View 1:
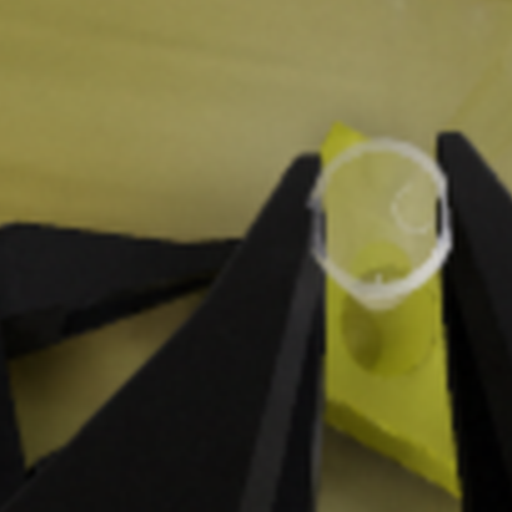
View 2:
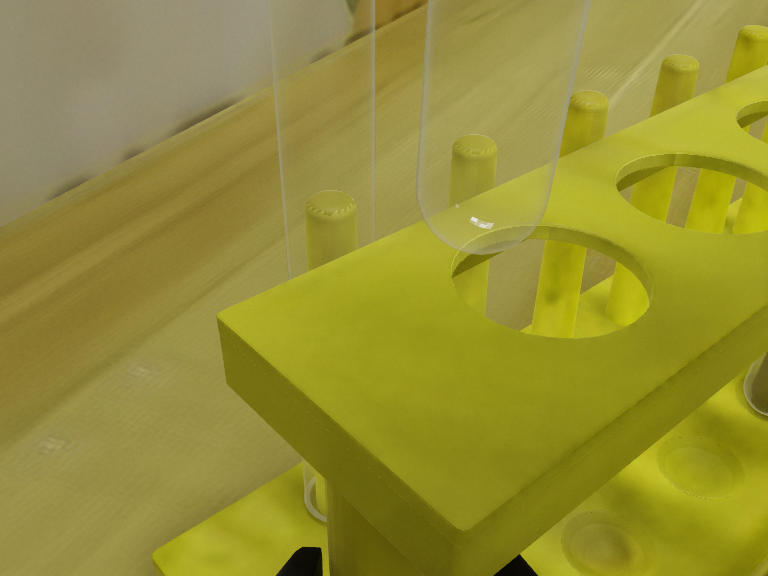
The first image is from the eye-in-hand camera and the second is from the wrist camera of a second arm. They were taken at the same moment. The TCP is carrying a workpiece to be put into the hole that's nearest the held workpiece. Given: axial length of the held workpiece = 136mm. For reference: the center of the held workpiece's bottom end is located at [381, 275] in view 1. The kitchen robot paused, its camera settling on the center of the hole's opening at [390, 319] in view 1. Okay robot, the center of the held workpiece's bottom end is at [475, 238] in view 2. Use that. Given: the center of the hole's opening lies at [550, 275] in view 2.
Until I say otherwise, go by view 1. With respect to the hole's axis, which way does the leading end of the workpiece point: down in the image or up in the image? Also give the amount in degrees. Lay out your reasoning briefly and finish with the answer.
Leading end at [381, 275]
50 mm back along its center line: [381, 263]
If it were straight, that would be at [418, 236]
The difference has a component of 27.2 px down in the image
At about 5.87 px/mm, that's 27.2 / 5.87 = 4.6 mm
Its tail end leans asin(4.6 / 50) = 5° that way, so its leading end points up in the image
=> 5° up
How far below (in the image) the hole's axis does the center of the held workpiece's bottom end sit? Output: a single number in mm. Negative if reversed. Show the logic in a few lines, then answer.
Leading end at [381, 275], hole at [390, 319]
Gap along the axis ≈ 4.6 mm
Pushed straight in, it lands at [378, 278]
Its miss has a component of 40.3 px up in the image
Scale that way ≈ 4.76 px/mm
Offset = 40.3 / 4.76 = 8.5 mm
=> -8.5
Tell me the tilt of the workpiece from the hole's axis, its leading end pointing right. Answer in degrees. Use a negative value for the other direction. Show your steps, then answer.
Leading end at [381, 275]
50 mm back along its center line: [381, 263]
If it were straight, that would be at [418, 236]
The difference has a component of 35.8 px left
At about 5.39 px/mm, that's 35.8 / 5.39 = 6.6 mm
Its tail end leans asin(6.6 / 50) = 8° that way, so its leading end points right
=> 8
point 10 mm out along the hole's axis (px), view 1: [396, 314]
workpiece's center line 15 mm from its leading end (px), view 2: [490, 125]
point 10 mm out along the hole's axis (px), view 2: [560, 199]
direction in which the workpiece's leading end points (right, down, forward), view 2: [-0.03, 0.72, 0.70]
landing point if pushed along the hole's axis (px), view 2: [472, 272]
